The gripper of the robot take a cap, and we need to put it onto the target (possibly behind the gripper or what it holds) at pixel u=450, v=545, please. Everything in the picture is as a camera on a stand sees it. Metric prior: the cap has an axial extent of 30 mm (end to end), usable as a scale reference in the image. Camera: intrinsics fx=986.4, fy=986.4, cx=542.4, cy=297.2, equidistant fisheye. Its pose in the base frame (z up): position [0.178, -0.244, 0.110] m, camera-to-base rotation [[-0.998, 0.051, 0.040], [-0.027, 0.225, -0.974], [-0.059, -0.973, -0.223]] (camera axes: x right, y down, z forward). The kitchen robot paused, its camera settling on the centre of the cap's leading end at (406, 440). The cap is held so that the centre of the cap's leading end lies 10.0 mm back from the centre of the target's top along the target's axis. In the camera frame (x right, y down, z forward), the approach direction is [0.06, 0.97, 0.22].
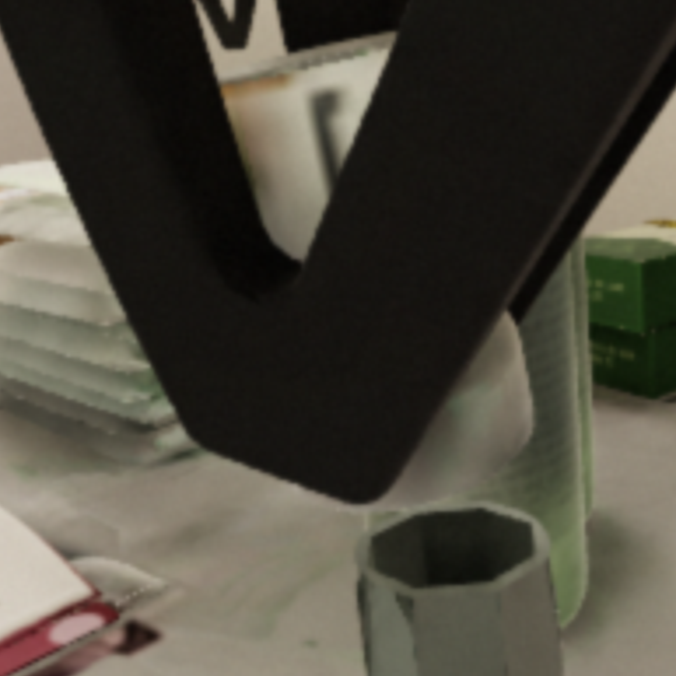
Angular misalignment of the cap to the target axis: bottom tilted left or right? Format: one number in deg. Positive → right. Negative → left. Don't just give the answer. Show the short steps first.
Bottom at (406, 440)
20 mm back along its center line: (344, 187)
If it were straight, that would be at (381, 178)
The difference has a component of 36.7 px left
At about 14.04 px/mm, that's 36.7 / 14.04 = 2.6 mm
Its top leans asin(2.6 / 20) = 7° that way, so its bottom points right
Final answer: 7
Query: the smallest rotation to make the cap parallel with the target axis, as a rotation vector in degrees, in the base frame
[7, -6, 0]
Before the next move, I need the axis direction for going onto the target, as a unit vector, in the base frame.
[0.00, 0.00, -1.00]
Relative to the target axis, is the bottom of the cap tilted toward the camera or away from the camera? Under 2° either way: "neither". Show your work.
If it were straight, the cap would be seen about 70° from end-on
It's seen about 65° from end-on
Its top leans 70 - 65 = 5° toward the camera, so its bottom points away from the camera
Final answer: away
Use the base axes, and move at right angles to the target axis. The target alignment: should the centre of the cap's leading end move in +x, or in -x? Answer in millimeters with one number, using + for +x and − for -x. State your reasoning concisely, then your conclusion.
Move right ≈ 2.6 mm, along [-0.98, -0.18, 0.00]
Move away from the camera ≈ 1.2 mm, along [0.18, -0.98, 0.00]
x: 2.6 × -0.98 + 1.2 × 0.18 = -2.3 mm
Final answer: -2.3
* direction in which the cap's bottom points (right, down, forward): [0.17, 0.93, 0.33]
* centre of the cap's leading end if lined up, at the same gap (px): (439, 431)
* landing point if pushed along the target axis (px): (419, 555)
